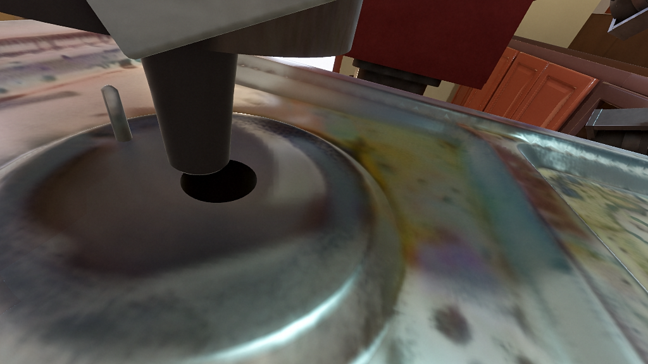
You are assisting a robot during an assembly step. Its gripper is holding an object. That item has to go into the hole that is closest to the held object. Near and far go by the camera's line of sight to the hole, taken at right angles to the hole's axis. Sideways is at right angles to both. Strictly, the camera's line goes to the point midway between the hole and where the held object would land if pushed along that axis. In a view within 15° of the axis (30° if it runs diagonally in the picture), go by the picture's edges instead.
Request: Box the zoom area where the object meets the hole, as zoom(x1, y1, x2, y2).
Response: zoom(20, 20, 300, 300)
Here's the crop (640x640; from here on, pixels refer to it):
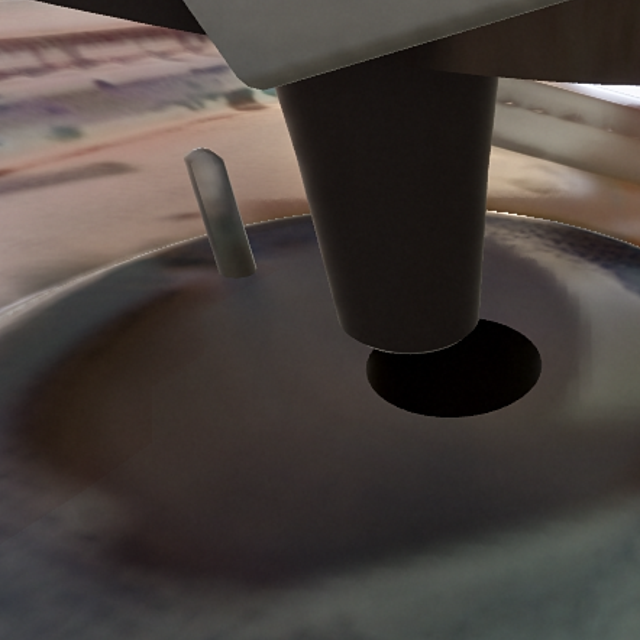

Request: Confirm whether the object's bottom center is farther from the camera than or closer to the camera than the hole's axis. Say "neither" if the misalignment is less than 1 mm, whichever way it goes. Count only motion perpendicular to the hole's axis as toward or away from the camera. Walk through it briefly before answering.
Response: Bottom at (412,320), hole at (458,362)
Gap along the axis ≈ 8.4 mm
Pushed straight in, it lands at (417,375)
Its miss has a component of 10.4 px closer to the camera
Scale that way ≈ 4.85 px/mm
Offset = 10.4 / 4.85 = 2.1 mm
=> closer

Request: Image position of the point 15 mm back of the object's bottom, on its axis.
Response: (402,198)

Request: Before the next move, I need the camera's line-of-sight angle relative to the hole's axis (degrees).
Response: 52

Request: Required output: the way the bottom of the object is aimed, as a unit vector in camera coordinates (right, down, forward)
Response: [-0.21, 0.78, 0.58]
